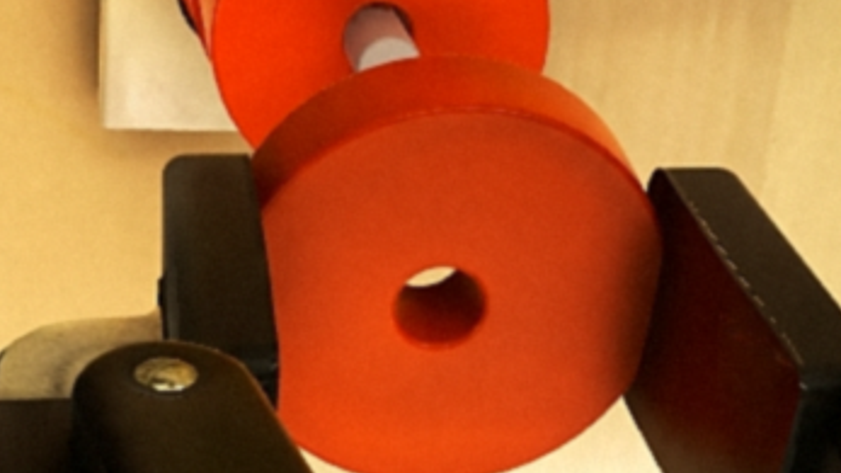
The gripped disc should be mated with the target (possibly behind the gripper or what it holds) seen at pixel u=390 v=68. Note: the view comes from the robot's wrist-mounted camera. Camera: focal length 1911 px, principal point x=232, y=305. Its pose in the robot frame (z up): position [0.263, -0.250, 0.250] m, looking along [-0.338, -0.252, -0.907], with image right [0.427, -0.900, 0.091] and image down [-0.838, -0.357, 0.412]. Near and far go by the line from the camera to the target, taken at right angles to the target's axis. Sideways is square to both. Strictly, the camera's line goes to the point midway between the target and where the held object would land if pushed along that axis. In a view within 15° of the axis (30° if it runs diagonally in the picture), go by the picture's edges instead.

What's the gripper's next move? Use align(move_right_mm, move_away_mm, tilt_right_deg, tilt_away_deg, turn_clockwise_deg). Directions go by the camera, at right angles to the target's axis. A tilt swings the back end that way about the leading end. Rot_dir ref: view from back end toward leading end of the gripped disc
align(4.3, -3.8, 5, -5, 0)

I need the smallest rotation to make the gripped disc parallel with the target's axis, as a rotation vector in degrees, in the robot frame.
[-1, 7, 0]

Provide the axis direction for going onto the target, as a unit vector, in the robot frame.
[0.00, 0.00, -1.00]

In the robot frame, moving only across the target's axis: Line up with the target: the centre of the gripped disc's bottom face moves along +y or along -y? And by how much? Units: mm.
0.4 mm +y
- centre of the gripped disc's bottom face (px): x=430, y=247
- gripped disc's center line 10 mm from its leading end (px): x=448, y=306
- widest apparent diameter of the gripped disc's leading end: 425 px
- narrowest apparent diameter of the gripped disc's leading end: 362 px
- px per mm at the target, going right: 9.8
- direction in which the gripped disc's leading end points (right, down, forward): [-0.06, -0.52, 0.85]
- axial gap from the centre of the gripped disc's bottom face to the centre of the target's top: 34.6 mm
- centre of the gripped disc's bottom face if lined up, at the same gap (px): x=456, y=188
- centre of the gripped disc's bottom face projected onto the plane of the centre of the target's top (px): x=368, y=118
